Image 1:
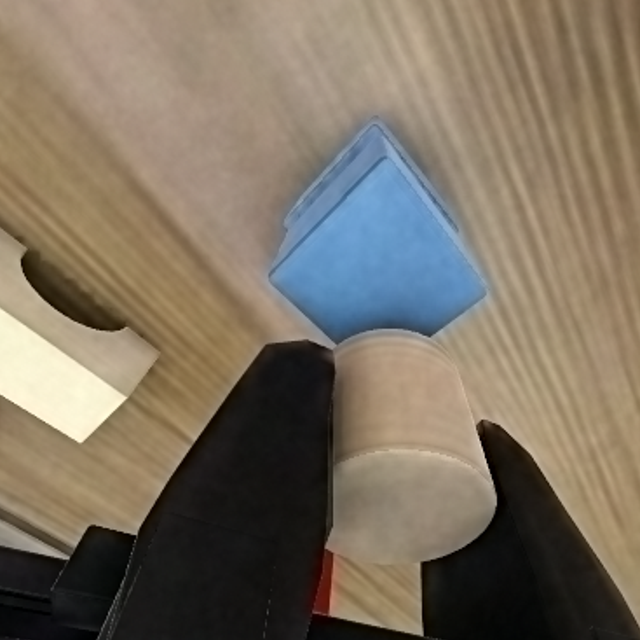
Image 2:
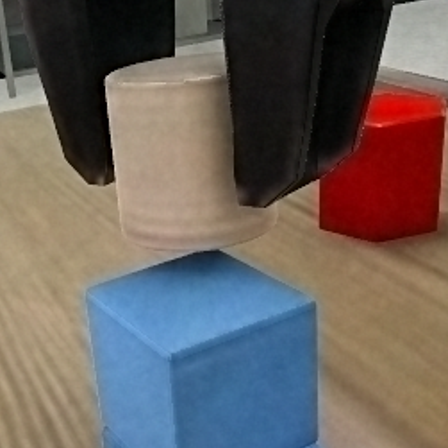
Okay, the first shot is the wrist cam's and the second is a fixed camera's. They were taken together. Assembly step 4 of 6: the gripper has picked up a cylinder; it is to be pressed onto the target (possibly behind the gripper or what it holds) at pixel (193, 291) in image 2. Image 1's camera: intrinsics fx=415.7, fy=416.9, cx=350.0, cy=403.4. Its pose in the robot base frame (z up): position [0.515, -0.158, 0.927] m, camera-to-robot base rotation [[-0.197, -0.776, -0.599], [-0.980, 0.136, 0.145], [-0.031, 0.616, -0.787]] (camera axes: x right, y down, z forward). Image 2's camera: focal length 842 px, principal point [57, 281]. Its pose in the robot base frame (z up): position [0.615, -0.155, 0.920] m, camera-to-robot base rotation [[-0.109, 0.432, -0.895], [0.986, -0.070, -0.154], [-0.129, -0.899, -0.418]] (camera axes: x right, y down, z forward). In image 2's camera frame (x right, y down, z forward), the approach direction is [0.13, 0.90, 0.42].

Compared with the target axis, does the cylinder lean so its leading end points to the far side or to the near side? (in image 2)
near side
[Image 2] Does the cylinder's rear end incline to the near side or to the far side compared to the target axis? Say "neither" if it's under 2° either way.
far side
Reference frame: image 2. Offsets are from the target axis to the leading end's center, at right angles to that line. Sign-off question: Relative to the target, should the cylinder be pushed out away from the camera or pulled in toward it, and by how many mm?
In toward the camera, 20 mm
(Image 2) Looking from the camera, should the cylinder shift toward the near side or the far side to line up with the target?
Near side
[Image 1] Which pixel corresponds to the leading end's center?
[385, 389]
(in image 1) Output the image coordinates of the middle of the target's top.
[378, 287]
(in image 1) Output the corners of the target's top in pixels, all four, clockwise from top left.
[386, 153], [493, 294], [372, 382], [262, 280]
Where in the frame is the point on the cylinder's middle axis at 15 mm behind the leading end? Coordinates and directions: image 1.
[390, 445]
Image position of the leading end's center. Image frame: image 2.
[198, 225]
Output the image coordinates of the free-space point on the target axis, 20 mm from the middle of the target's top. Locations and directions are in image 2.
[186, 178]
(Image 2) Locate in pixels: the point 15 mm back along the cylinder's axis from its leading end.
[192, 147]
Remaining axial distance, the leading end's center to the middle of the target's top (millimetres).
4 mm
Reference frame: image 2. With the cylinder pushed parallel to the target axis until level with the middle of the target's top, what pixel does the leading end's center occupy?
[199, 245]
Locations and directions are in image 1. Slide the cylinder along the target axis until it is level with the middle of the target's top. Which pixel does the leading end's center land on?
[384, 378]
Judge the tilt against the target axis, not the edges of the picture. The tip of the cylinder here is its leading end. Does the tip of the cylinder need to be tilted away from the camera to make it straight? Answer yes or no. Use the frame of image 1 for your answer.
yes
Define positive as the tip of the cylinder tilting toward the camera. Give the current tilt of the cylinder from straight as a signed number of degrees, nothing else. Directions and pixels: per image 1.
3.0
